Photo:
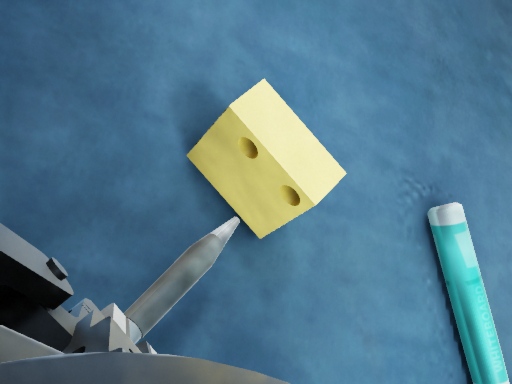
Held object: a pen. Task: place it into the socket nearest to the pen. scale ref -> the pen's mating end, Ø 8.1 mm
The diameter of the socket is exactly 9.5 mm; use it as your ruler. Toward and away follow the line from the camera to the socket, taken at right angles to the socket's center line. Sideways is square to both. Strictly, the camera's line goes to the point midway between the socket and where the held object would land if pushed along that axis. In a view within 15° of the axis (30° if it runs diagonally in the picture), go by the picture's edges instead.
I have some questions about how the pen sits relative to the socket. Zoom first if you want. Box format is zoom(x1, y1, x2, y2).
zoom(150, 80, 340, 270)
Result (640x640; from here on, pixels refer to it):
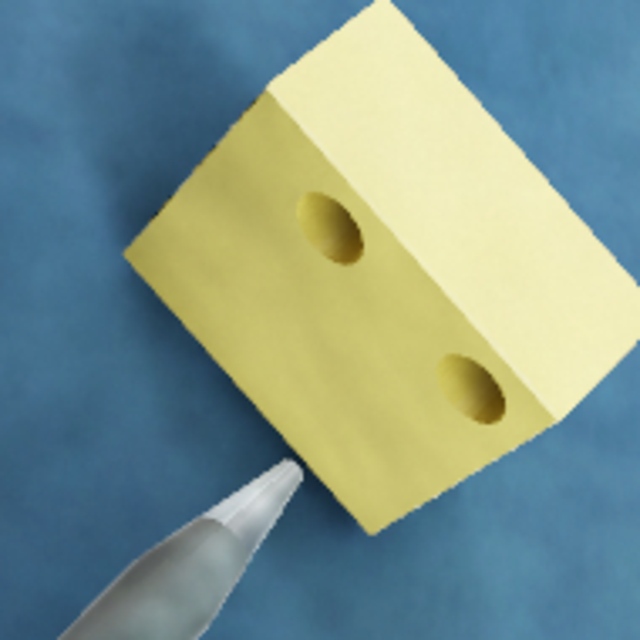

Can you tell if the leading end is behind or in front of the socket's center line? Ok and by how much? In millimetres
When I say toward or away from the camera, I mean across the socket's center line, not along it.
Behind, 2.4 mm

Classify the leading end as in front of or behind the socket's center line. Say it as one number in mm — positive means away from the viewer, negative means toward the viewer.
2.4

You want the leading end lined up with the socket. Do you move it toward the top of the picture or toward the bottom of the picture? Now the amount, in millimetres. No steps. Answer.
Down, 7.0 mm

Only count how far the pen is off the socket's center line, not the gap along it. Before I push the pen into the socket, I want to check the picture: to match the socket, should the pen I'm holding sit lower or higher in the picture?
lower

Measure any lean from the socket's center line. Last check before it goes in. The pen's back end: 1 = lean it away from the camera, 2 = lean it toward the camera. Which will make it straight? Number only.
1
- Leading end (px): (292, 470)
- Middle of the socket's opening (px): (470, 389)
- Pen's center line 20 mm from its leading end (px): (177, 588)
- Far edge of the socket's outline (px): (452, 405)
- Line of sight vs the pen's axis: 54°
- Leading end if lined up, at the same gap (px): (346, 511)
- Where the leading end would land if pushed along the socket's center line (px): (417, 352)
